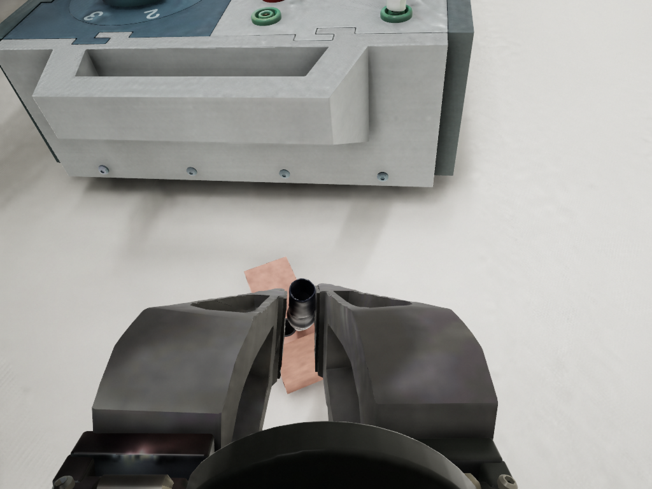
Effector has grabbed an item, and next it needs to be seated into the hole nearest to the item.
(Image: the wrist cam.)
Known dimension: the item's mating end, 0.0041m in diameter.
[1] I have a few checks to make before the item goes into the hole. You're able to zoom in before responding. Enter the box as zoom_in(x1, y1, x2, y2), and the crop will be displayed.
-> zoom_in(240, 250, 340, 350)
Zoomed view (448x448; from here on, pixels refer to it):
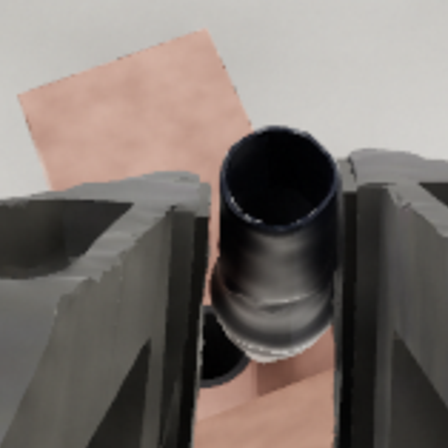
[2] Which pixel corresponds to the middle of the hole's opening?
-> (206, 345)
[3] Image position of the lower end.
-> (264, 344)
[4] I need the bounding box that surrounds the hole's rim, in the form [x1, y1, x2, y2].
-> [168, 312, 245, 380]
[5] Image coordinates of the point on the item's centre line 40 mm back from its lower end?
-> (269, 181)
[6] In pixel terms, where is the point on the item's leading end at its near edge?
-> (269, 366)
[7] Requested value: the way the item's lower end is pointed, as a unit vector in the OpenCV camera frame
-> [-0.06, 0.40, 0.91]
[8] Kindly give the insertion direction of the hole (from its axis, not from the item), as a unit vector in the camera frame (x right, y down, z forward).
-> [0.08, 0.66, 0.75]
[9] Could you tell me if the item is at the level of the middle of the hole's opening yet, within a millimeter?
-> yes
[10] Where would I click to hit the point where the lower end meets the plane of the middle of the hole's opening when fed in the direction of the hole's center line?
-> (265, 349)
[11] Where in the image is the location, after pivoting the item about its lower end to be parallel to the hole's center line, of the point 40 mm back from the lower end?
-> (189, 12)
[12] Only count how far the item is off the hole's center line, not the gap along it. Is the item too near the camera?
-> Yes
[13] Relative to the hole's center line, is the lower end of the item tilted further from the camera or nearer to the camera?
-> further
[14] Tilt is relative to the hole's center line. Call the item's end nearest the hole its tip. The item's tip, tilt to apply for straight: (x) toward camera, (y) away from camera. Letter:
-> x
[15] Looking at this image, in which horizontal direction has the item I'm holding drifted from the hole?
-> To the right.
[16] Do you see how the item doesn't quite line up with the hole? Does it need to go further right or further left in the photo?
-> It needs to go further left.
